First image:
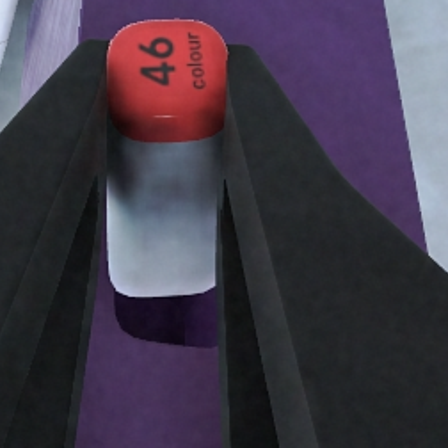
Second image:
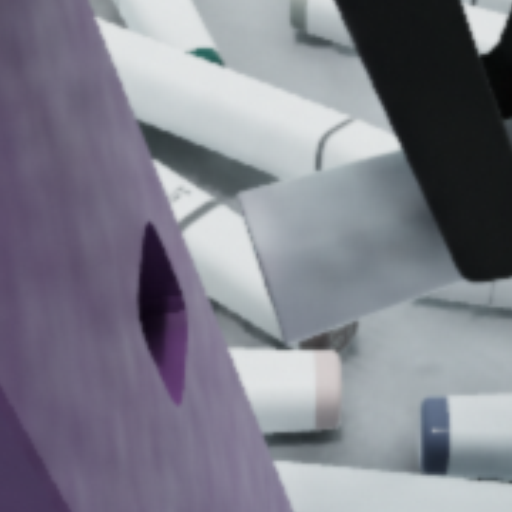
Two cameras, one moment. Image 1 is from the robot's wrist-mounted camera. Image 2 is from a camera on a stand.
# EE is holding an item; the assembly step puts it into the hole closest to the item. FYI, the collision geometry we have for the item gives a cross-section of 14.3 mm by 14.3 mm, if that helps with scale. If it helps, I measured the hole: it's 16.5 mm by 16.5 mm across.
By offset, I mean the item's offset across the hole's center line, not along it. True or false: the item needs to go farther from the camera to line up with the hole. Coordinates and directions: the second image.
False
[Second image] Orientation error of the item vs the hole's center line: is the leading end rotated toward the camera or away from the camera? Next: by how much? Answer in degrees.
Toward, 12 degrees
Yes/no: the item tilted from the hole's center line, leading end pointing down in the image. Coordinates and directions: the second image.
Yes
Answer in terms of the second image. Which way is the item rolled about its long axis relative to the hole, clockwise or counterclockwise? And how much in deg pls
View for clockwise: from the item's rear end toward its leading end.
Counterclockwise, 5 degrees
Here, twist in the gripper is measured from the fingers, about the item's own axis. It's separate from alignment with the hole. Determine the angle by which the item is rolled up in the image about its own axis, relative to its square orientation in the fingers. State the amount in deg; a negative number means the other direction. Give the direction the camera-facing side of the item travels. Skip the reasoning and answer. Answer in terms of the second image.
-6
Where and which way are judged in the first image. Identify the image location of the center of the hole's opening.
[173, 283]
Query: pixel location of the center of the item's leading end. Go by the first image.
[163, 243]
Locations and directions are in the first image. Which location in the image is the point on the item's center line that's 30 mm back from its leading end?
[167, 104]
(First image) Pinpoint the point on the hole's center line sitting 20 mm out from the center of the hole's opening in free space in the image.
[218, 214]
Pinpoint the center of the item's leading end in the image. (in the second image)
[260, 270]
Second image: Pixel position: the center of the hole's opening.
[164, 313]
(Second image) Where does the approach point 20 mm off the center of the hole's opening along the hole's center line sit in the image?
[347, 284]
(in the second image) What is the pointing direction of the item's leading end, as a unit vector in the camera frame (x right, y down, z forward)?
[-0.94, 0.31, -0.14]
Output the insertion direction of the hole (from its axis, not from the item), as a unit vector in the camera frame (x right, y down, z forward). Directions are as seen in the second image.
[-0.99, 0.16, 0.07]
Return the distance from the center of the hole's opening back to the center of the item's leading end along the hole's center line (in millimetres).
10.4 mm
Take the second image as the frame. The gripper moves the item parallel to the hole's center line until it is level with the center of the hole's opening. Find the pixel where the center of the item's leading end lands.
[167, 285]
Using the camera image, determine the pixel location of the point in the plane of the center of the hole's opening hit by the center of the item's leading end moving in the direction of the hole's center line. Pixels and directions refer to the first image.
[142, 277]
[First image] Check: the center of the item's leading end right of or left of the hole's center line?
Left
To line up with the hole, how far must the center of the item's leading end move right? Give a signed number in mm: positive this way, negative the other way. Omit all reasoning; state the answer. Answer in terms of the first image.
4.4
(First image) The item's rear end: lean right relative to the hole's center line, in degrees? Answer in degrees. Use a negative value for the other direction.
-15
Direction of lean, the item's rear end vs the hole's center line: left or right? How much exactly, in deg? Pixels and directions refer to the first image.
Left, 15 degrees
